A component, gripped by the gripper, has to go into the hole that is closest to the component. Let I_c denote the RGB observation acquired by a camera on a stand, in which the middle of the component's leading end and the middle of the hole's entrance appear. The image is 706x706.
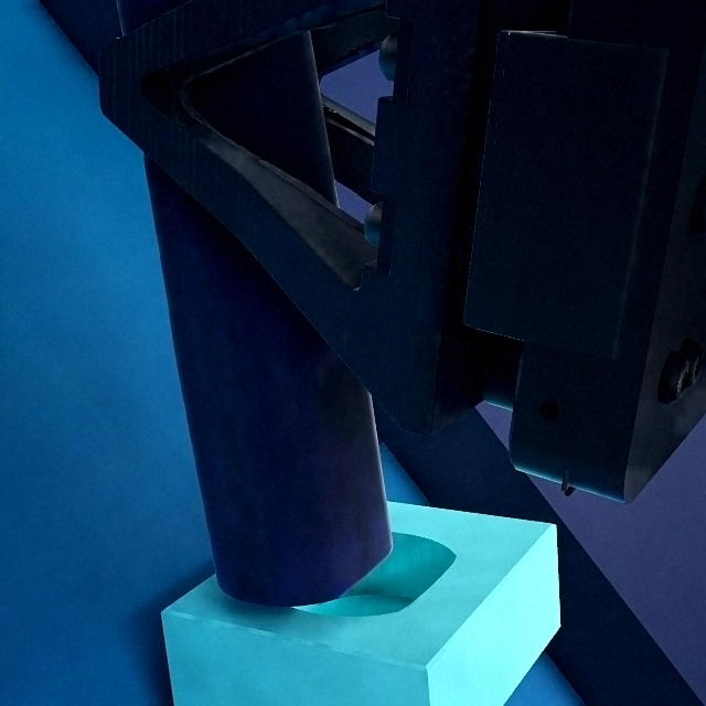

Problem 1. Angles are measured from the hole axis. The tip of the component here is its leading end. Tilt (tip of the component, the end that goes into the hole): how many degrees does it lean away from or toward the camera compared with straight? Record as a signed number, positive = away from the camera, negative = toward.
-2°
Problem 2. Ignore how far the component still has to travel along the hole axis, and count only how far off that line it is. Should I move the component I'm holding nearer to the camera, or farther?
I should move it farther.
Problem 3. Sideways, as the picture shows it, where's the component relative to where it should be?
Too far left
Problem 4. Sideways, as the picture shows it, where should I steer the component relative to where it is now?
Further right
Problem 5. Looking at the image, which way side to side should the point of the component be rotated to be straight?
Left
